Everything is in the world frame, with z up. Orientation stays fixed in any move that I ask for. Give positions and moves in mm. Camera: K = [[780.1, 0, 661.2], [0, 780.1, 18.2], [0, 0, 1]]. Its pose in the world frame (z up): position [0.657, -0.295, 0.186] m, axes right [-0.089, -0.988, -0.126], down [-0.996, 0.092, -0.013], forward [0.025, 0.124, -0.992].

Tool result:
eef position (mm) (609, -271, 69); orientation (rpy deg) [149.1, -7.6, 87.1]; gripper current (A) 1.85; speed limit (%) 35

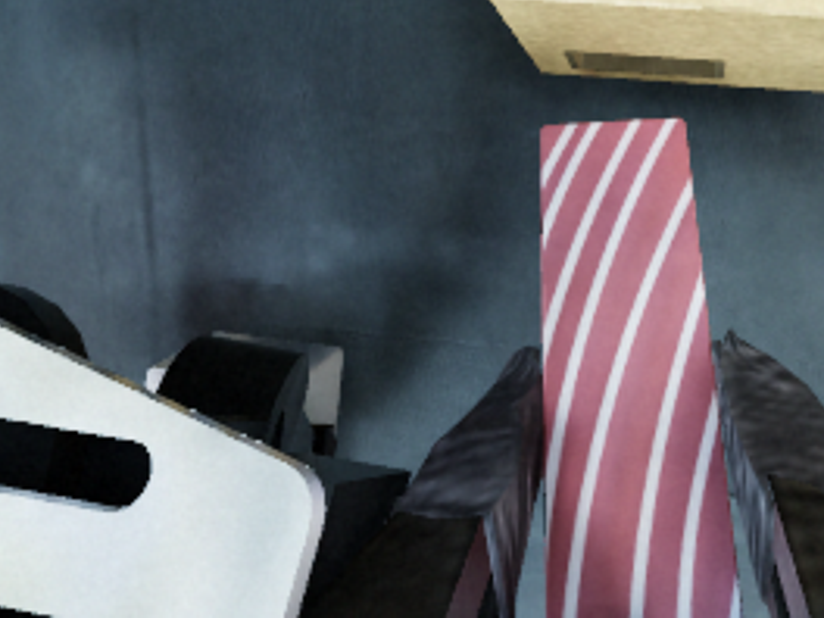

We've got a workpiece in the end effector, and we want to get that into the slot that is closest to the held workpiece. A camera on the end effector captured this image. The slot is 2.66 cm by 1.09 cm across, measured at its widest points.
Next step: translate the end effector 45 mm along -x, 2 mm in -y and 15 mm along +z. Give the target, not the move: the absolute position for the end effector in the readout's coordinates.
(564, -273, 84)
